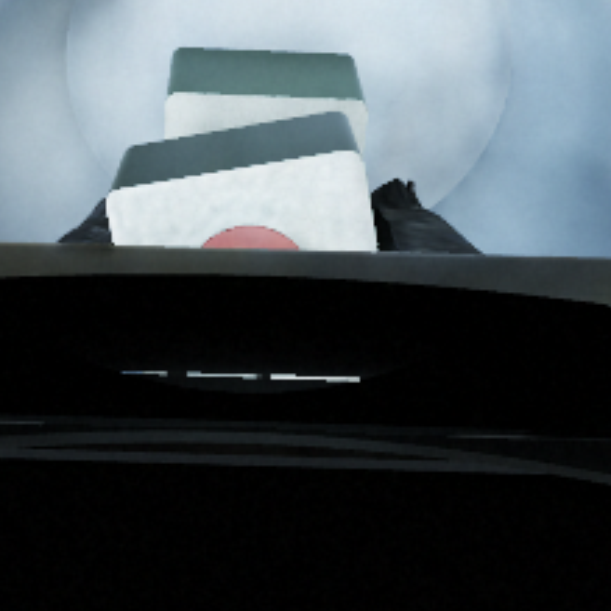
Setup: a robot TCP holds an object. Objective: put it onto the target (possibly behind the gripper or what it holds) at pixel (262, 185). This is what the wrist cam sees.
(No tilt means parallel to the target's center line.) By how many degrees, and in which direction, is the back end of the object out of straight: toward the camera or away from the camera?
11°, toward the camera

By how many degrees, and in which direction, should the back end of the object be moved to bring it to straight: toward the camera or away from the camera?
11°, away from the camera

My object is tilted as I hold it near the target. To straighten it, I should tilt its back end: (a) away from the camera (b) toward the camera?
a

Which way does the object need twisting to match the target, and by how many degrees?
Clockwise, 13°

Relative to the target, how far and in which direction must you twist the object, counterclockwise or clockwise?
Twist it 13° clockwise.

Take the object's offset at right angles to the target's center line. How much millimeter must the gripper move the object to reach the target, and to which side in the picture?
2 mm to the right

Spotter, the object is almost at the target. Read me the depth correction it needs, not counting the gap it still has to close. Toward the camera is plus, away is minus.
-4 mm

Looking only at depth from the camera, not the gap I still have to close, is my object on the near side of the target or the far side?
It's on the near side.
